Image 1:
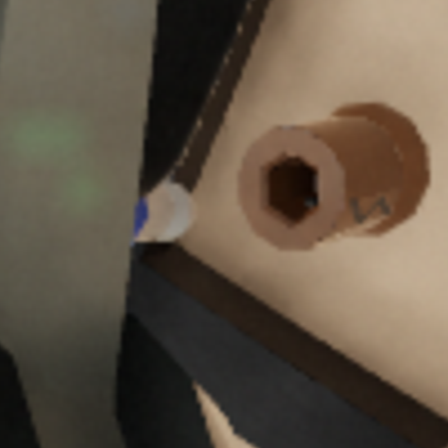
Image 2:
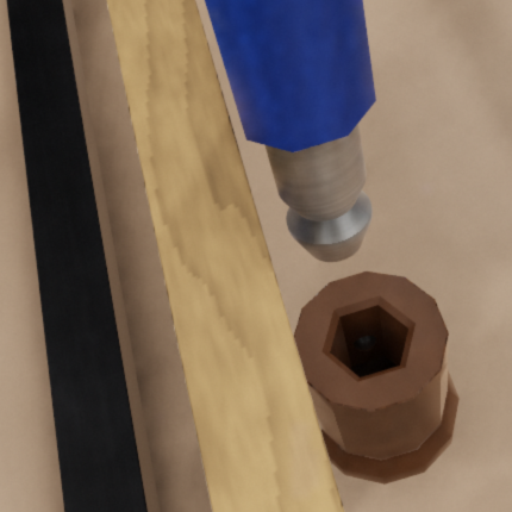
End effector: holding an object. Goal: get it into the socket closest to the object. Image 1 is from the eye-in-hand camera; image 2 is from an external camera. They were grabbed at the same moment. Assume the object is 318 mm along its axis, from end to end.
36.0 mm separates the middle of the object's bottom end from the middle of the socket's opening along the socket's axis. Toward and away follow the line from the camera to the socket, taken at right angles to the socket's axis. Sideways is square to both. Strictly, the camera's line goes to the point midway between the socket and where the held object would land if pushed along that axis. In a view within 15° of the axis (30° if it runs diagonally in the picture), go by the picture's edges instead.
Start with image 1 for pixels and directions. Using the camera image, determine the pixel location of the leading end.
(179, 211)
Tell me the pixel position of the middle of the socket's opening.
(287, 187)
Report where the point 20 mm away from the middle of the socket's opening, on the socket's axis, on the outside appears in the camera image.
(239, 202)
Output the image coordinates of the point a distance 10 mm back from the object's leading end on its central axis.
(152, 210)
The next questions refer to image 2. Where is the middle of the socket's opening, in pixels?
(365, 338)
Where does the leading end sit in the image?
(334, 241)
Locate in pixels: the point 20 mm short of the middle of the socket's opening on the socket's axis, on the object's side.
(362, 282)
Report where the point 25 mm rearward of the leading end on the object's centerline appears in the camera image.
(303, 99)
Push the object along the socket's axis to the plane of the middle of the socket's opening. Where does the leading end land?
(347, 350)
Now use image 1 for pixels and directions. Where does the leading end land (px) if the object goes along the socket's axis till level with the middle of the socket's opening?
(270, 185)
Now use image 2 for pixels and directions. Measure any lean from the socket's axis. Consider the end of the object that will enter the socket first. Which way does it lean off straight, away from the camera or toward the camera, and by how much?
Toward the camera, 10°
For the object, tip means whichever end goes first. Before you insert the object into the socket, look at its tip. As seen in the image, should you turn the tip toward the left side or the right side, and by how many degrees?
The left side, 4 degrees
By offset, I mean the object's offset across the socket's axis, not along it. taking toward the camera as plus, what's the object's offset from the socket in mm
+2.2 mm
